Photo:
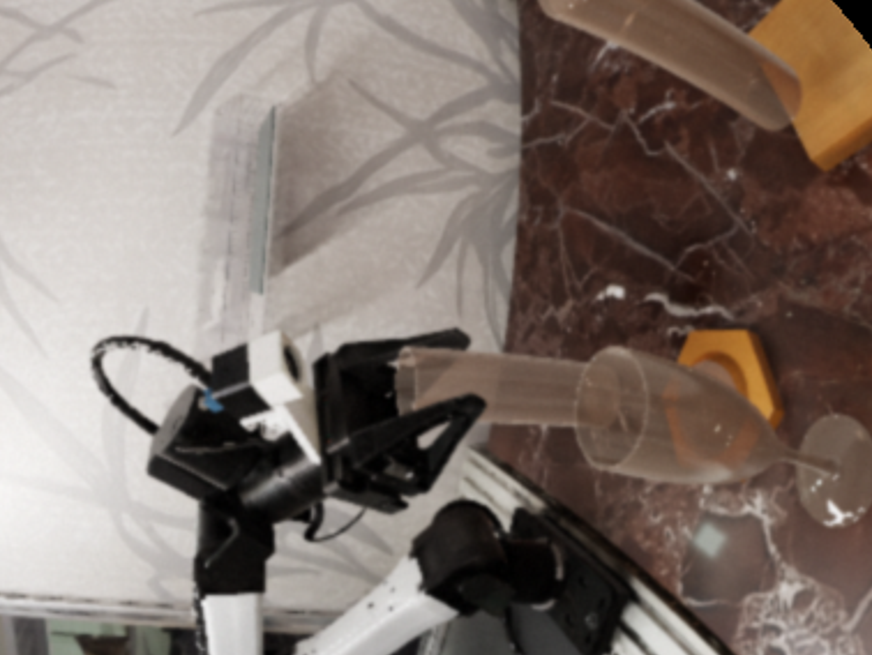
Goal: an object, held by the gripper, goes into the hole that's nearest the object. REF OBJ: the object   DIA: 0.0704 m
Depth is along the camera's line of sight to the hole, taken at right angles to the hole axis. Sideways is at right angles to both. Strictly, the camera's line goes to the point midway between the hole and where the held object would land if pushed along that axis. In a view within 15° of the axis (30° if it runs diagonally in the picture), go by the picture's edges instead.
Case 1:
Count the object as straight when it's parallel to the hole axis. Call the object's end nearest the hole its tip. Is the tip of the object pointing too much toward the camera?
Yes
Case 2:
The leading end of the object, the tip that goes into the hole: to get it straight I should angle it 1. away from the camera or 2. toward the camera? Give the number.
1
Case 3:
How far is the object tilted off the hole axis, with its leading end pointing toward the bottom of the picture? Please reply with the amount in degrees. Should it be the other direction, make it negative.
-5
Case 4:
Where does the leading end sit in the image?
[707, 409]
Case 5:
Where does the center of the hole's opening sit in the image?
[712, 400]
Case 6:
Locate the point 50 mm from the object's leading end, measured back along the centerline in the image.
[661, 403]
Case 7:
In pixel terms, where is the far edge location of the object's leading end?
[678, 400]
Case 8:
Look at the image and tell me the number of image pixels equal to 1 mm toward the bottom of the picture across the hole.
1.3
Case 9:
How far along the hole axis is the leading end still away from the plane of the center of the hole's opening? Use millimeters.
Hard to tell at this size: about 0 to 30 mm. A closer look would settle it.
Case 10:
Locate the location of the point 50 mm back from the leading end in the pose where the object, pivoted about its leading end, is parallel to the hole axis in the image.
[663, 397]
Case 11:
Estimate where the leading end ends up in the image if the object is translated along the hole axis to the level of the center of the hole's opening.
[711, 410]
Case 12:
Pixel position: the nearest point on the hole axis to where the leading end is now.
[708, 399]
